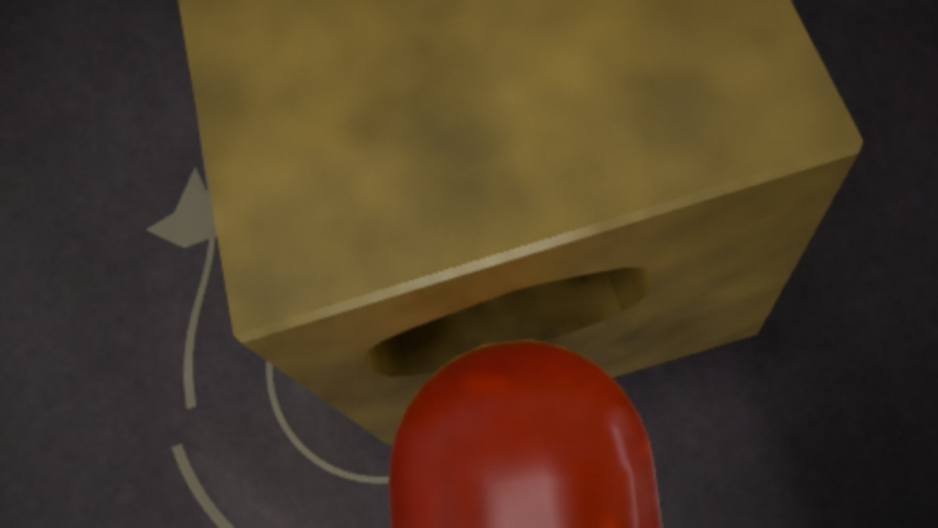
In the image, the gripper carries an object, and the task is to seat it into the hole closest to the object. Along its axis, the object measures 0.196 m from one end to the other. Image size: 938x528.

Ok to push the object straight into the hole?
Not yet. Swing the object's tail end 12 degrees right, pivoting on its leading end. Then push it straight in.
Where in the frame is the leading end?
(510, 344)
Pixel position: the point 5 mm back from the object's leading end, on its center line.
(515, 408)
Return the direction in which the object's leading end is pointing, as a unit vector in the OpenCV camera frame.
[-0.06, -0.94, 0.35]
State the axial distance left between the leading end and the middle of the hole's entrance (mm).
1.4 mm
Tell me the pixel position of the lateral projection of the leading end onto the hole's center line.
(514, 341)
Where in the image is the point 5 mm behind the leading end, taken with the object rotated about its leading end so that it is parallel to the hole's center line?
(528, 405)
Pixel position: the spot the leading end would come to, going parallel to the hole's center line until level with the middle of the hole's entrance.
(505, 327)
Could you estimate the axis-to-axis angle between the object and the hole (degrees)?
12 degrees
